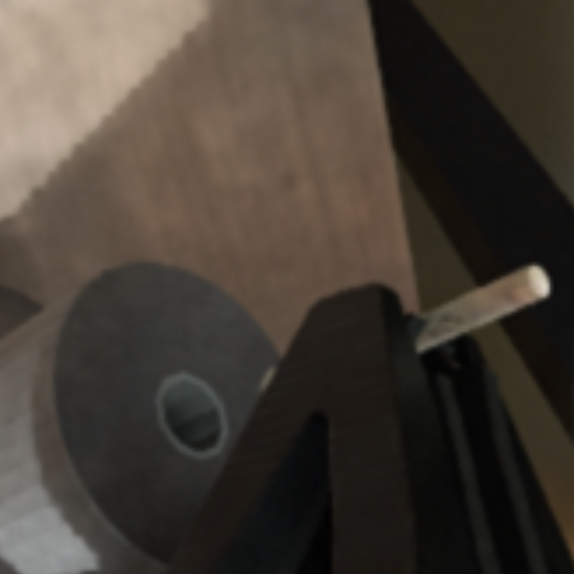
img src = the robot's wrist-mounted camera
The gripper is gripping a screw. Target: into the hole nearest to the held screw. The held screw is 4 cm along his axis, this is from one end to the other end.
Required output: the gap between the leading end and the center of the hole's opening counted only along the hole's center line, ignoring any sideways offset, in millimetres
17.1 mm

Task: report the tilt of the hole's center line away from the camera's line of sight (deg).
44.6°

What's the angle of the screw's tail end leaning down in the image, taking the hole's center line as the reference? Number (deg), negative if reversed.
+1.0

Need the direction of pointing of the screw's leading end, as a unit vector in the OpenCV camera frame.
[-0.70, 0.39, 0.60]

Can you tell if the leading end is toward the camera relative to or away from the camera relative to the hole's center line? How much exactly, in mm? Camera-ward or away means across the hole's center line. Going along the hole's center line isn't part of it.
Toward, 1.8 mm

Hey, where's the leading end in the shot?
(281,395)

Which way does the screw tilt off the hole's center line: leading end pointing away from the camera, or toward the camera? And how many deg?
Away, 7.1°

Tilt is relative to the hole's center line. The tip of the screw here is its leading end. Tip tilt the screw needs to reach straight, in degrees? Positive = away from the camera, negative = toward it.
-7.1°

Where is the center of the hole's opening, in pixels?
(192,415)

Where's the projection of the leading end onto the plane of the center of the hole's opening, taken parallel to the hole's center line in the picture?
(192,437)
